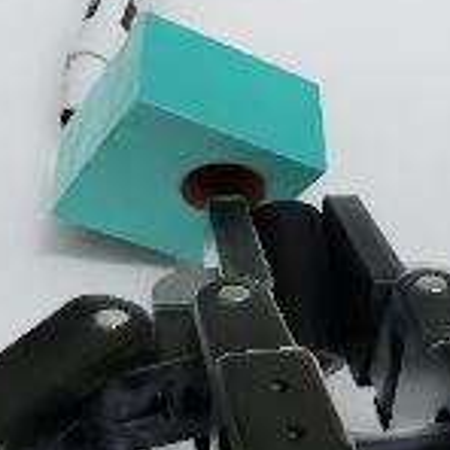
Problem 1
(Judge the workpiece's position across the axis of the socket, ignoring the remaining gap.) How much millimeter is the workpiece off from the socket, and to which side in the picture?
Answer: 12.0 mm to the right
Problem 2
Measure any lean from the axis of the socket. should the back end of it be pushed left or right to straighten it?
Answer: left
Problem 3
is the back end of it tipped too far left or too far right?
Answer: right
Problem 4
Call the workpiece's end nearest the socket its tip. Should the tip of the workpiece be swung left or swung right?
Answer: It should be swung right.
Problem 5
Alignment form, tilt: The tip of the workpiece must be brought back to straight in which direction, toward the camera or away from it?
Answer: The tip must be brought back 5° away from the camera.
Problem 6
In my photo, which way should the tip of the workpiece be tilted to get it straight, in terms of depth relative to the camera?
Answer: Away from the camera
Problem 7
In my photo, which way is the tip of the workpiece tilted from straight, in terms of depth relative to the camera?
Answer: Toward the camera
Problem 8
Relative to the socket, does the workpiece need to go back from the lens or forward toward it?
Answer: Back from the lens, 4.8 mm.
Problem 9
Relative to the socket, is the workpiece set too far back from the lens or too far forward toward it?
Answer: Too far forward toward the lens, 4.8 mm.
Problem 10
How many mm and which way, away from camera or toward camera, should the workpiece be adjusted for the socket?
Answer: 4.8 mm away from the camera.
